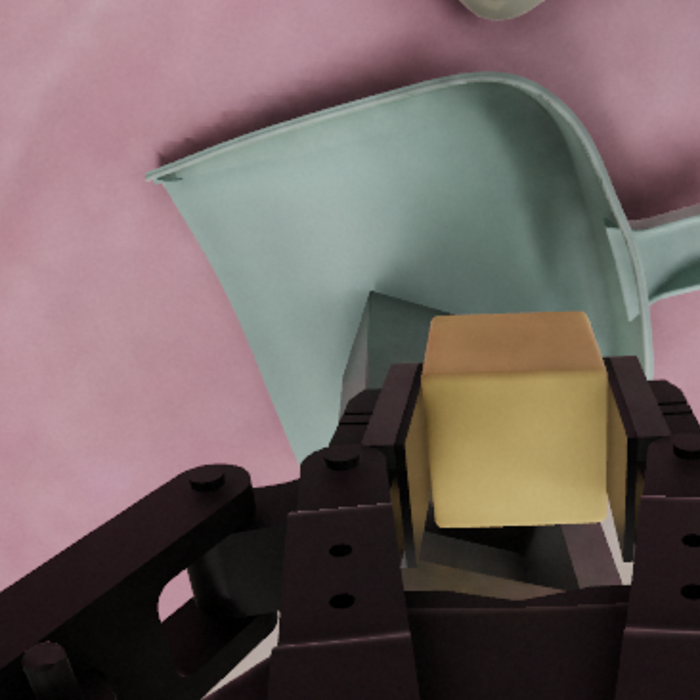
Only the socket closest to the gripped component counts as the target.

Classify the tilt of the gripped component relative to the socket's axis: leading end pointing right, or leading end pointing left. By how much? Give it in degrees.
22.4° right
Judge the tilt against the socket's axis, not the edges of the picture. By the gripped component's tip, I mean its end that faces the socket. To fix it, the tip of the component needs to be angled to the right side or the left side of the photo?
It needs to be angled to the left side.
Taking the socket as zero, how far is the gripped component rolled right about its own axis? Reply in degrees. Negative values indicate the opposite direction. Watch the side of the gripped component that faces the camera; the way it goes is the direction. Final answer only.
-7.1
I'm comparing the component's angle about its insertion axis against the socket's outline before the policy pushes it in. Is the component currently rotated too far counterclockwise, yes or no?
No.
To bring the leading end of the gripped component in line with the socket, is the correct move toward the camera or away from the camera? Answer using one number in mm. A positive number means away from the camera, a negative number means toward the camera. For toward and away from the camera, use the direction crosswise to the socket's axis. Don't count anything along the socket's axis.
0.1
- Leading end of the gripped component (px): [519, 485]
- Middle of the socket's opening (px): [489, 522]
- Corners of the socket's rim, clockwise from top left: [407, 457], [550, 490], [581, 593], [413, 560]
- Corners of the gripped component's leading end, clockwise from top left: [443, 450], [589, 443], [608, 525], [435, 533]
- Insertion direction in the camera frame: [-0.34, 0.88, 0.35]
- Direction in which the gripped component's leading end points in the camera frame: [0.05, 0.95, 0.32]
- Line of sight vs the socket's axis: 56.7°
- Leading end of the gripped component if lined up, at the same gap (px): [508, 480]
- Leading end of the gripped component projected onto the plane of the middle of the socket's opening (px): [499, 527]
